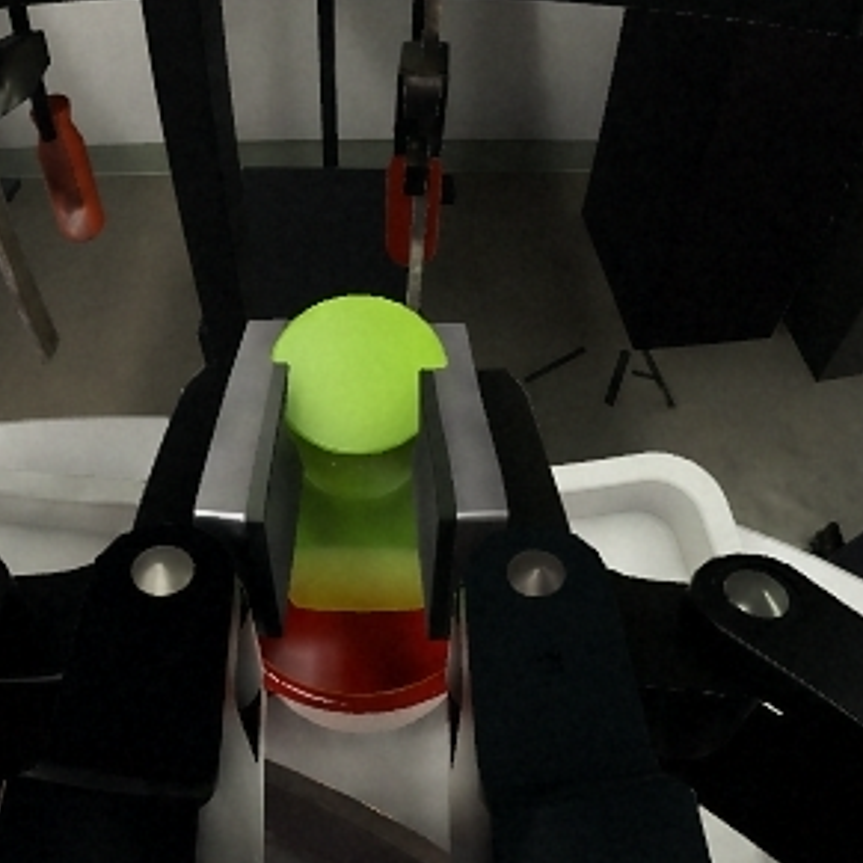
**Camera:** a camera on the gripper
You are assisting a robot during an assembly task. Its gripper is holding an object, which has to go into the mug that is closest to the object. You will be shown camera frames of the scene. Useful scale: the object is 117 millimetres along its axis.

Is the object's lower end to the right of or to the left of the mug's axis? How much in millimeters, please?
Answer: right, 0.6 mm
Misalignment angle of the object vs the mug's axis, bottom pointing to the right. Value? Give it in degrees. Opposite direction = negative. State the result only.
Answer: 0
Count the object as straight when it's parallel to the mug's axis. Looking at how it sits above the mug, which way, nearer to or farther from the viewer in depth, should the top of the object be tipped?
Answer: Away from the viewer
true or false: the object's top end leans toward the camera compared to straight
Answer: true
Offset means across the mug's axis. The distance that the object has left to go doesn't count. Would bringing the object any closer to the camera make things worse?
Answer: Yes
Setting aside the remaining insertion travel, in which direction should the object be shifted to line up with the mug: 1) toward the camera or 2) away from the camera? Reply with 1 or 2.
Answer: 2
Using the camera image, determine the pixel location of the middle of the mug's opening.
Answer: (360, 555)
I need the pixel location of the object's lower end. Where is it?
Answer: (362, 561)
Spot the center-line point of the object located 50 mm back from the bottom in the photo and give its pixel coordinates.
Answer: (361, 515)
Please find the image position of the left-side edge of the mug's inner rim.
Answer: (214, 554)
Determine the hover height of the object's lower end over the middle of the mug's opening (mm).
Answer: 6.2 mm
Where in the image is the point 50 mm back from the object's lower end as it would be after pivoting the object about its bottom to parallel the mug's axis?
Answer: (359, 472)
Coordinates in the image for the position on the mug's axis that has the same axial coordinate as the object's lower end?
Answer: (359, 547)
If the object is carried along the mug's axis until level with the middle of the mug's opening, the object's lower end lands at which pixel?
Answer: (362, 569)
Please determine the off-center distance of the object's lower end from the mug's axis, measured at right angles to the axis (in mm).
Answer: 4.3 mm
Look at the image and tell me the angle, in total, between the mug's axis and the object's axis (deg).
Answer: 11 degrees
